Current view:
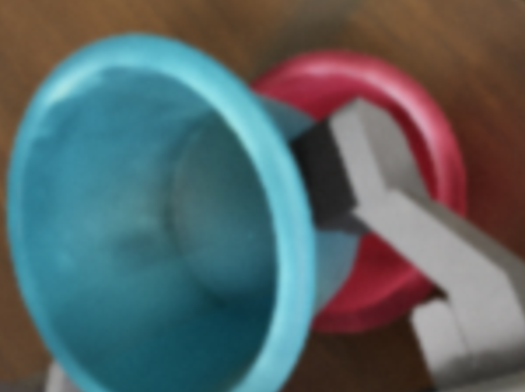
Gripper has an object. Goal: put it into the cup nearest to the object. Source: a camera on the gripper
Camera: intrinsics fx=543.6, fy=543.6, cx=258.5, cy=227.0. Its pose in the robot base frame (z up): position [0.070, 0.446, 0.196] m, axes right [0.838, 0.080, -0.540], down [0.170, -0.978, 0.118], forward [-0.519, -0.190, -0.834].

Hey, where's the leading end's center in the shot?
x=258, y=212
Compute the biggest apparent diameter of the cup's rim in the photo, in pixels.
241 px
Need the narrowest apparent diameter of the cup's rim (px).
216 px
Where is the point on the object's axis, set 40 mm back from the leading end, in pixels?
x=148, y=241
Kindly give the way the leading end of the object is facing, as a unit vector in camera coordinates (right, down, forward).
[0.53, -0.16, 0.83]
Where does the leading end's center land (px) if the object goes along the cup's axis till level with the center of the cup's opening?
x=271, y=210
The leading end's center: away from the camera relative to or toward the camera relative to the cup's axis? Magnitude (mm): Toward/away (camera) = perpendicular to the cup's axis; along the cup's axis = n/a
Away, 13.6 mm
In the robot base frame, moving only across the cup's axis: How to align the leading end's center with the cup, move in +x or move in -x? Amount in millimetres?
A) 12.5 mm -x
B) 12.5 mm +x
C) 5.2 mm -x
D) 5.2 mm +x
B
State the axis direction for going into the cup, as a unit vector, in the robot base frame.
[0.00, 0.00, -1.00]
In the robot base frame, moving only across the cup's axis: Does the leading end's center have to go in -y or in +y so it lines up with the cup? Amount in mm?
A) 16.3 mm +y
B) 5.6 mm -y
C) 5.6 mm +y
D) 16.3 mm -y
C
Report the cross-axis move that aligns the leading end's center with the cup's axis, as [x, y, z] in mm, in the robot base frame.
[12.5, 5.6, 0.0]
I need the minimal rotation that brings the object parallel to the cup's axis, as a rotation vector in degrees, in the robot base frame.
[-2, -1, 0]
